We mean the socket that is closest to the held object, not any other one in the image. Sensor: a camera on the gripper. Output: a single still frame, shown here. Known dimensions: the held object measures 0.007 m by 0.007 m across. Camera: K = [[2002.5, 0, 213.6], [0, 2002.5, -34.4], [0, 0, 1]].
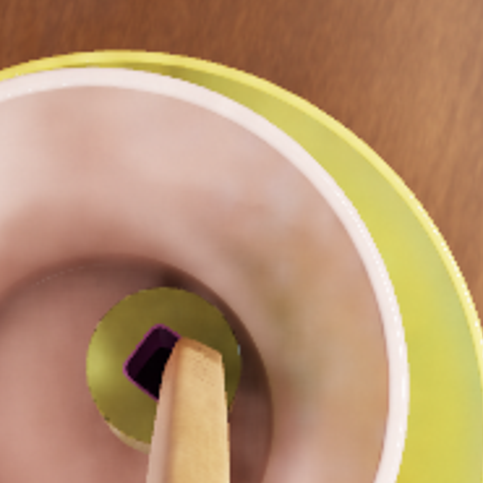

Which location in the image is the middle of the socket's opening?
x=163, y=364

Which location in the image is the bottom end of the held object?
x=192, y=366

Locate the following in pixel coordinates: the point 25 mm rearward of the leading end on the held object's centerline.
x=191, y=386

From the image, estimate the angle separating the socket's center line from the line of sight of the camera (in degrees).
5 deg

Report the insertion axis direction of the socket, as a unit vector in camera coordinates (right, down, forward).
[-0.01, 0.28, 0.96]

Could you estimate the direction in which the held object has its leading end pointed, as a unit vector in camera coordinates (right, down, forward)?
[-0.01, 0.09, 1.00]

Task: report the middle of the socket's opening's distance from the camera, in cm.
29.1 cm

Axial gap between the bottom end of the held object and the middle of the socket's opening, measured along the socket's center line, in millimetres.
Hard to tell when looking along the axis: about 0 to 9 mm. A side view would help.

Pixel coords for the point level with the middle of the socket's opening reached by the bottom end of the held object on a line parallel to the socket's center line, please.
x=192, y=367

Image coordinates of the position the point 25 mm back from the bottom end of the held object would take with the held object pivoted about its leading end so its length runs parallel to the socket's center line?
x=192, y=348

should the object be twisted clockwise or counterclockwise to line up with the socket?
clockwise

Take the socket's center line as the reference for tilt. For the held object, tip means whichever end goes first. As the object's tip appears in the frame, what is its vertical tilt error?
Tip tilted up

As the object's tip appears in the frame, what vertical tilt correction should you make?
Tip tilted down
